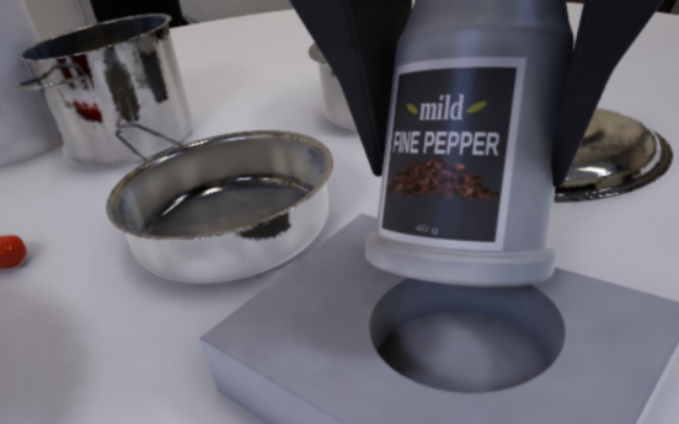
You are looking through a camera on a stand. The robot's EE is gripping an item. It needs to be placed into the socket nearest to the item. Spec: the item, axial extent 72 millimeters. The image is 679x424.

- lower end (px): (454, 264)
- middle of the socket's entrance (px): (462, 322)
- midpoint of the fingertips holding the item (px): (461, 166)
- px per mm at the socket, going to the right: 4.1
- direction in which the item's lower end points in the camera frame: [-0.03, 0.96, 0.28]
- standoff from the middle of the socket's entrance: 12.4 mm
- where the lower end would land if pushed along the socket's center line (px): (452, 301)

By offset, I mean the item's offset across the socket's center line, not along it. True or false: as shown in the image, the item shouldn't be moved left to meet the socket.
True

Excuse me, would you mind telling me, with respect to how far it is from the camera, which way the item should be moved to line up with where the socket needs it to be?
Nearer the camera

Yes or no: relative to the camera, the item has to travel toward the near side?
Yes

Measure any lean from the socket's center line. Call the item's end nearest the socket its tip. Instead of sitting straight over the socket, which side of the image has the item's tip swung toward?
Left

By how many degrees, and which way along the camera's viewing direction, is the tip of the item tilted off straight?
24° toward the camera
